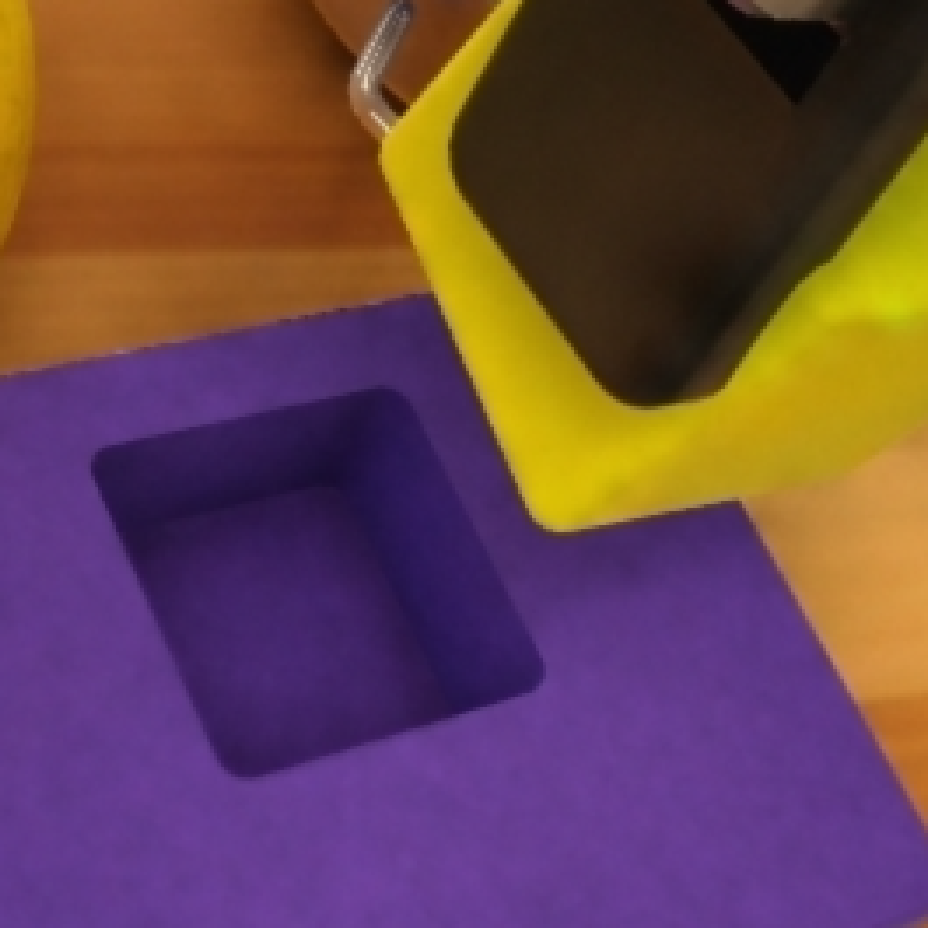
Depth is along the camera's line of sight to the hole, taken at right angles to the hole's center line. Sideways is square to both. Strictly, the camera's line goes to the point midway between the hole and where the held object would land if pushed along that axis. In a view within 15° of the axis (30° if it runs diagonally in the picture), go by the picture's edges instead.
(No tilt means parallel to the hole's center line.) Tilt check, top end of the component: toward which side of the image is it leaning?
Right
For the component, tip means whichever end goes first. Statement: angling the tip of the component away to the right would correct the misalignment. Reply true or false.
true
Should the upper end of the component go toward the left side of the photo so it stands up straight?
Yes
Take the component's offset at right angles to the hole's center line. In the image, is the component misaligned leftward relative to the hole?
No
